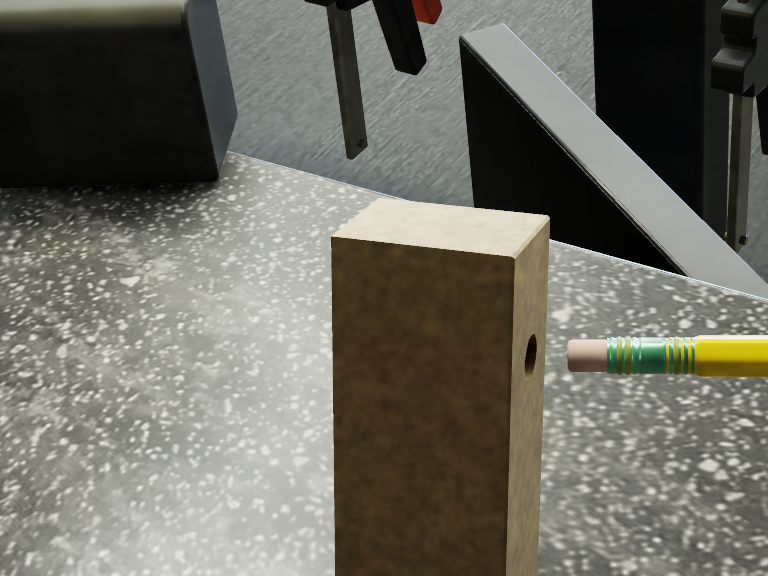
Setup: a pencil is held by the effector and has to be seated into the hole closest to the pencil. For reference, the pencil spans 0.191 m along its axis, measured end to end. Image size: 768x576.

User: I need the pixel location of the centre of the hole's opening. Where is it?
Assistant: (530, 357)
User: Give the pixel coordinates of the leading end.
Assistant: (567, 355)
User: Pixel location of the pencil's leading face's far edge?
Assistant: (568, 356)
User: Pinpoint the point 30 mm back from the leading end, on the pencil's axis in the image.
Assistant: (727, 355)
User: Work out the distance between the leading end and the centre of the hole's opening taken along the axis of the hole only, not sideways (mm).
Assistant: 8 mm
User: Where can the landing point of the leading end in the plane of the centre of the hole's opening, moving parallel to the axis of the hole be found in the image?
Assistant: (527, 350)
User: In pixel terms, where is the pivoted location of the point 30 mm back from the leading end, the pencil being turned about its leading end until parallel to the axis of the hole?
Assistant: (725, 376)
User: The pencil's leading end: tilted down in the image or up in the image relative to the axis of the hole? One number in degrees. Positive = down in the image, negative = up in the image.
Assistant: 7
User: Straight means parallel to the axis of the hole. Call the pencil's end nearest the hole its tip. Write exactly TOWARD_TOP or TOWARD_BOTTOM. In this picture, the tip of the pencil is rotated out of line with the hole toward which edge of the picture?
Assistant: TOWARD_BOTTOM
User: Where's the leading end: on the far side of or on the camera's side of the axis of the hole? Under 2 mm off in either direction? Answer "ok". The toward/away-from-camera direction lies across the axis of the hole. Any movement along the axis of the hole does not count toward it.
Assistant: camera's side
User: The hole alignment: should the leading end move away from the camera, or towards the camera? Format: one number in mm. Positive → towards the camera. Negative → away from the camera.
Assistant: -3
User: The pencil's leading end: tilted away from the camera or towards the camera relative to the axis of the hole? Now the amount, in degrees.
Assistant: towards, 10°
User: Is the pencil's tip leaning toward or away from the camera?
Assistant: It's leaning toward the camera.
